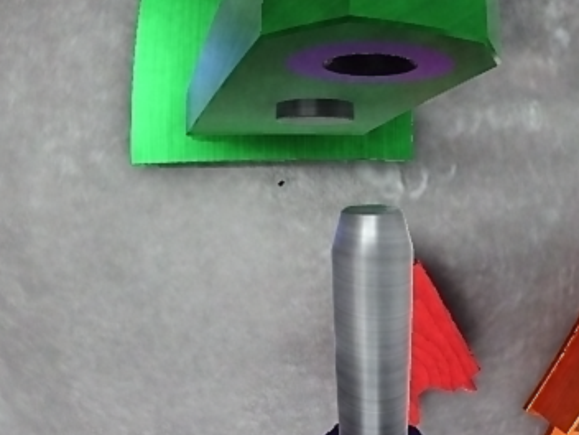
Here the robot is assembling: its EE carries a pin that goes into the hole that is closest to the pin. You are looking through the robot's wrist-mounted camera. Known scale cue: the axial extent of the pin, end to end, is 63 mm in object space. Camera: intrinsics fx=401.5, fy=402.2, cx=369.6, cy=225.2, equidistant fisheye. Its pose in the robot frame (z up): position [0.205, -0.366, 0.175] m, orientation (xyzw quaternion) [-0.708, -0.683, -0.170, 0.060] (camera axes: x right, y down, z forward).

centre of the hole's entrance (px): (369, 64)
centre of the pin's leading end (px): (371, 207)
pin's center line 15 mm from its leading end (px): (372, 350)
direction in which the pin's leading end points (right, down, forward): [-0.01, -0.99, -0.16]
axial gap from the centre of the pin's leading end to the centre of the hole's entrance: 14.8 mm
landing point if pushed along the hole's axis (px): (370, 54)
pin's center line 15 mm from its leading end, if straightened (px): (372, 350)
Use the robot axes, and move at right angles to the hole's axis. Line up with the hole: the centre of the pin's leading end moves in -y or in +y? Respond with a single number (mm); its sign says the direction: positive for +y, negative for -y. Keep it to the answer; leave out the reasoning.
1.4
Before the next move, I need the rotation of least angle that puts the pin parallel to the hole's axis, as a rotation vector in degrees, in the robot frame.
[0, 0, 0]
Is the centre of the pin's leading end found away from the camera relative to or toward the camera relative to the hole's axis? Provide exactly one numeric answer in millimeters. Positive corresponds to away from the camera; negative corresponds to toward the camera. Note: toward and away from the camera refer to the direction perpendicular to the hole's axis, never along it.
-4.6
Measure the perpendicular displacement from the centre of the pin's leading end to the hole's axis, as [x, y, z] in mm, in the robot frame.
[0.0, 1.4, -4.4]
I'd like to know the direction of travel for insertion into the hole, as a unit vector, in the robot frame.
[-1.00, 0.00, 0.01]
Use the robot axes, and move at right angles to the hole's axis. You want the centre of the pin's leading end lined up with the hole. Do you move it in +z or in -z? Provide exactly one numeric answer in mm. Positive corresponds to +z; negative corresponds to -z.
-4.4
